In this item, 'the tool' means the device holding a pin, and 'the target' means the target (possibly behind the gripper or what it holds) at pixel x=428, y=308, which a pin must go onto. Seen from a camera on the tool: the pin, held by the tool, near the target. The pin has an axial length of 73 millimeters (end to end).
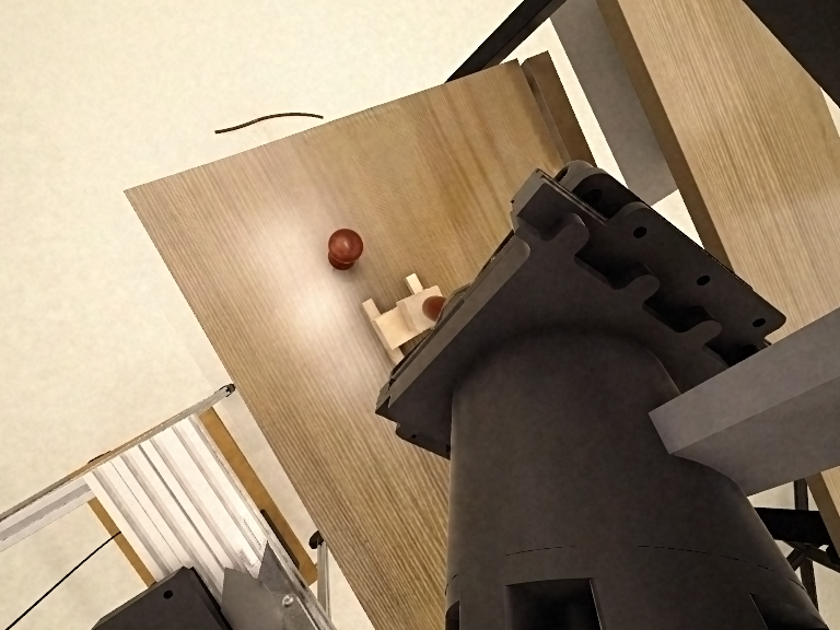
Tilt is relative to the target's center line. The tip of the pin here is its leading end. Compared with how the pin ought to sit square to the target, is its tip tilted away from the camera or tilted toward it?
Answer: Away from the camera
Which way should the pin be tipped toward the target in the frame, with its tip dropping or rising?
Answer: dropping
